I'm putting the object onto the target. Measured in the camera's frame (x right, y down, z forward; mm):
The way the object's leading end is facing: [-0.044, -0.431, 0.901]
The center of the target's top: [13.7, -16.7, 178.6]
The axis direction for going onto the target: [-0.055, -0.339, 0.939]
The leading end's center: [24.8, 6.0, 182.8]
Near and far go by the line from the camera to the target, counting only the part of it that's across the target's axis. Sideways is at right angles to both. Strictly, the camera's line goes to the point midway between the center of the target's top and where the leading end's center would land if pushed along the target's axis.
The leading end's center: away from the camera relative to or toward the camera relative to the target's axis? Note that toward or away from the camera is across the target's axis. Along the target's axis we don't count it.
away

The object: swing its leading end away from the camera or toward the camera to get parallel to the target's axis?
away

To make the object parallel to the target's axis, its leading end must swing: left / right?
left
